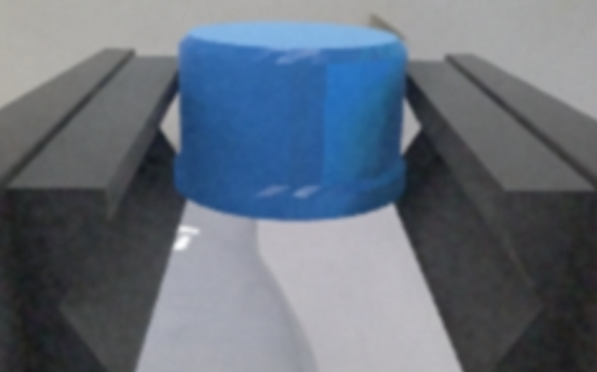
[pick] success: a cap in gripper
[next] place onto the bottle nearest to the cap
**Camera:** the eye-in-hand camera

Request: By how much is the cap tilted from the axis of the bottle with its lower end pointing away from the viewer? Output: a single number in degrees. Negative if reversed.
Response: -17

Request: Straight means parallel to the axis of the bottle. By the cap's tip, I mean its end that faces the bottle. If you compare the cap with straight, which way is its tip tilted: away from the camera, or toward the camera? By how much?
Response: Toward the camera, 17 degrees

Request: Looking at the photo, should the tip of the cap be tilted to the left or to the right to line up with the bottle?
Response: To the left.

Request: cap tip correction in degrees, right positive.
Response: -2

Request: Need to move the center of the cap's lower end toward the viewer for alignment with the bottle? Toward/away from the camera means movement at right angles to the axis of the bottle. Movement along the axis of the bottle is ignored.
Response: no

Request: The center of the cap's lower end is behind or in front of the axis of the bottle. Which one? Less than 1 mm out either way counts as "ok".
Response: in front

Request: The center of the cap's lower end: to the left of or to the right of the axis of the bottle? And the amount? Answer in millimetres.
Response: right, 17 mm

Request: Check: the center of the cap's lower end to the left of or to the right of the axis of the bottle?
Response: right
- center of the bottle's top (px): [175, 194]
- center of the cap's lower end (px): [290, 179]
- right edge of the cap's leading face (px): [402, 179]
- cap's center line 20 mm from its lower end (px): [293, 39]
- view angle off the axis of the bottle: 54 degrees
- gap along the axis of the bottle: 9 mm
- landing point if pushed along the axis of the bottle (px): [286, 225]
